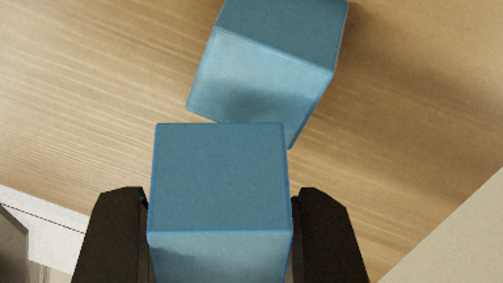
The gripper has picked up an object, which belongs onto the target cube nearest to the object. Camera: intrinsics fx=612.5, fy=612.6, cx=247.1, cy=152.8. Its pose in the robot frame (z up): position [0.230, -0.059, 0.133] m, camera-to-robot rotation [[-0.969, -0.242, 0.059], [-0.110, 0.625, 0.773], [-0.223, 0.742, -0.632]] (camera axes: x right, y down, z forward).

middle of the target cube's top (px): [253, 94]
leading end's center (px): [220, 159]
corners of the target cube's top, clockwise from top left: [209, 25], [336, 74], [290, 153], [182, 112]
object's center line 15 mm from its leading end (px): [220, 212]
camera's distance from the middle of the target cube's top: 14.8 cm
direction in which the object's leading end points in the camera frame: [-0.03, -0.79, 0.62]
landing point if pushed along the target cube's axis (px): [234, 117]
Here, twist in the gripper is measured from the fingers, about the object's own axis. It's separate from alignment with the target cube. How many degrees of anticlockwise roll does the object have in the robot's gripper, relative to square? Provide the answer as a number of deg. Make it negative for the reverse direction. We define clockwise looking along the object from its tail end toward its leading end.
0
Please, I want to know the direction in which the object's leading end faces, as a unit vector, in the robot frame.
[0.26, -0.01, -0.97]
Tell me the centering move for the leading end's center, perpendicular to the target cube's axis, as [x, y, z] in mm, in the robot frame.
[-3.9, -9.5, 0.0]
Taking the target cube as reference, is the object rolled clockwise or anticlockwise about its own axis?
anticlockwise
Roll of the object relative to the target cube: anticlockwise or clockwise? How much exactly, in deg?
15° anticlockwise
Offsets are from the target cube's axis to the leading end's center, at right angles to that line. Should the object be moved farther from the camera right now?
No
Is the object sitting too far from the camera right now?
Yes
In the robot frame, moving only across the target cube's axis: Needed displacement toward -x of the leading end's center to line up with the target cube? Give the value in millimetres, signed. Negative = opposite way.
3.9
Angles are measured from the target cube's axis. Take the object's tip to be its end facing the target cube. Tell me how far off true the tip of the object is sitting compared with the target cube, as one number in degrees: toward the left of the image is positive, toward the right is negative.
15°
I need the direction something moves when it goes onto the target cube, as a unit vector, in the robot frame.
[0.00, 0.00, -1.00]
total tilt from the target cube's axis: 15°
